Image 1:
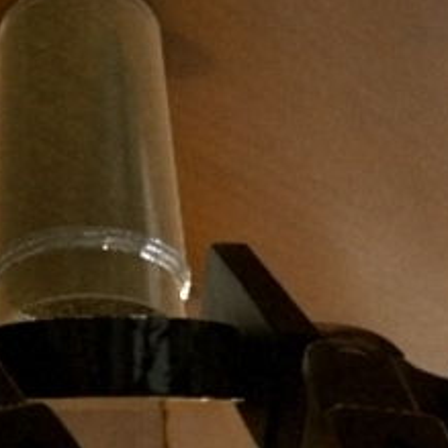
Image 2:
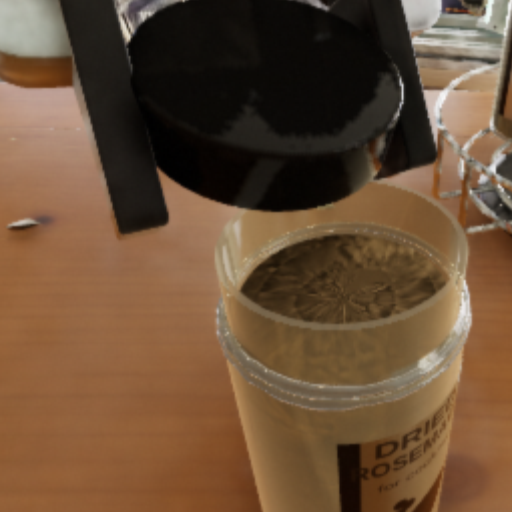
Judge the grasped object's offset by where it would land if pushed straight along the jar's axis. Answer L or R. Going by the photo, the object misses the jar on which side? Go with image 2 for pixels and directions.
L
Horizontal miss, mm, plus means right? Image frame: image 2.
-11.0 mm
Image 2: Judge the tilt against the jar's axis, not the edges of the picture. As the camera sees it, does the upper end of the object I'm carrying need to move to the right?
No
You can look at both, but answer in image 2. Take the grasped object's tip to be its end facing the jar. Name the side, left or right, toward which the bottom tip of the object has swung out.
left
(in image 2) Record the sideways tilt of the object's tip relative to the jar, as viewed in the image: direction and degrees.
Left, 10°
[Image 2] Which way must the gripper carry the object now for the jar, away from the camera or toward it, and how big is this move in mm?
Toward the camera, 23.5 mm.
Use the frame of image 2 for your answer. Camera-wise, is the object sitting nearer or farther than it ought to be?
farther
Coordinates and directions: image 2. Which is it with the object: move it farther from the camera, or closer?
Move it closer to the camera, 23.5 mm.
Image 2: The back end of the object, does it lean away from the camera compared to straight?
No
